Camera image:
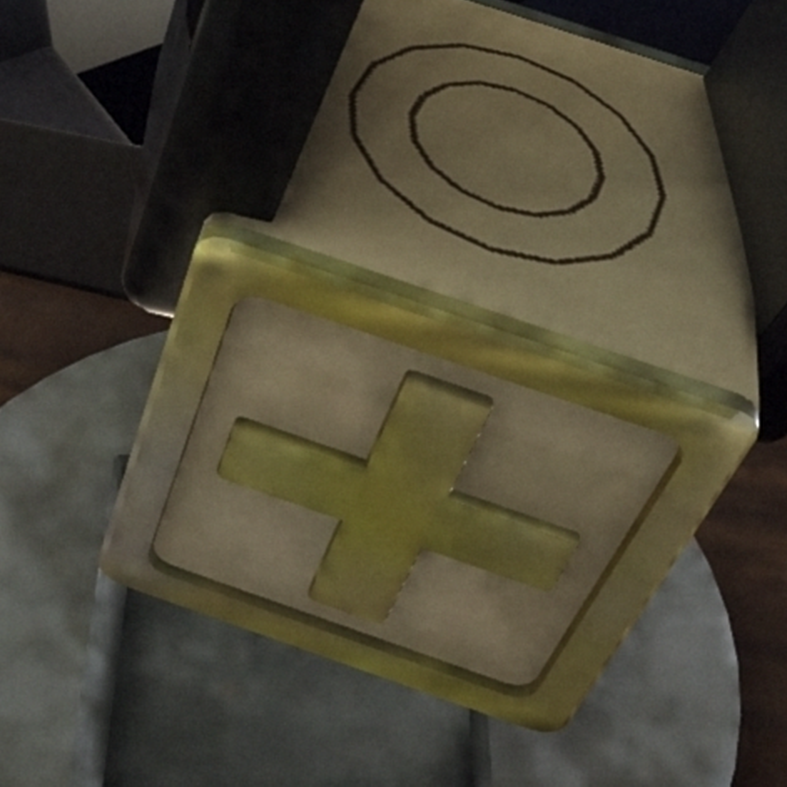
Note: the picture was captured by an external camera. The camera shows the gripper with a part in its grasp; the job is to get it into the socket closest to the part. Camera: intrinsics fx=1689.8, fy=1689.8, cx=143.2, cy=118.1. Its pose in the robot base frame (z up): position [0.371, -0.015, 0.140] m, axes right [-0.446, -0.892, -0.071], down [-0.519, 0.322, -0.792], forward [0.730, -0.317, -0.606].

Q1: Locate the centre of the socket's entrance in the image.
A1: (284, 616)
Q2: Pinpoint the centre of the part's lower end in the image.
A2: (361, 470)
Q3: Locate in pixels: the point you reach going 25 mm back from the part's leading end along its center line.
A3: (482, 198)
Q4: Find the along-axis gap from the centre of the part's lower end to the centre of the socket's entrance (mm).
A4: 31.0 mm
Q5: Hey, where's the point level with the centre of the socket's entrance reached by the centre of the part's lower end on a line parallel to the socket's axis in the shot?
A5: (358, 733)
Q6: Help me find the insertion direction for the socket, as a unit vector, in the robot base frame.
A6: [0.00, 0.00, -1.00]
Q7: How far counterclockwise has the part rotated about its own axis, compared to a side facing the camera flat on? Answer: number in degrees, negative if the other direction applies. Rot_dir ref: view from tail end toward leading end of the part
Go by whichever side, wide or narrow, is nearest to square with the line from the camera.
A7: 9
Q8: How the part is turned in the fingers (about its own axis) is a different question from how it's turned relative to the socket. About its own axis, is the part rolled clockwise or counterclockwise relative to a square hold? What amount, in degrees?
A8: Clockwise, 8°
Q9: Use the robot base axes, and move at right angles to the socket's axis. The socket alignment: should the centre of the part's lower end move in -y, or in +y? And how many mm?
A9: -y, 0.5 mm
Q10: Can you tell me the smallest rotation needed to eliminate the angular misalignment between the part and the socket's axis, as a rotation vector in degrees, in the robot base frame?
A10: [-13, 8, 0]
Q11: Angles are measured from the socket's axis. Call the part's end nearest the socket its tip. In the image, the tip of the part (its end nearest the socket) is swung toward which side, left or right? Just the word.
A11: left
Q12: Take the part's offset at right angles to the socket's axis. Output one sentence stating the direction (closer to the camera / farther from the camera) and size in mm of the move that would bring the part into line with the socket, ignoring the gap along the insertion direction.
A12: Move it 10.8 mm farther from the camera.
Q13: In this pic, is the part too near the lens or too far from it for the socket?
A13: Too near
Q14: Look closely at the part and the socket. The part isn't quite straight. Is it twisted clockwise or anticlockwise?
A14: clockwise
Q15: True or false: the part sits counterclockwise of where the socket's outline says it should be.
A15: False.
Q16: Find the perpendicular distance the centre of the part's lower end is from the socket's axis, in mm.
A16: 12.3 mm
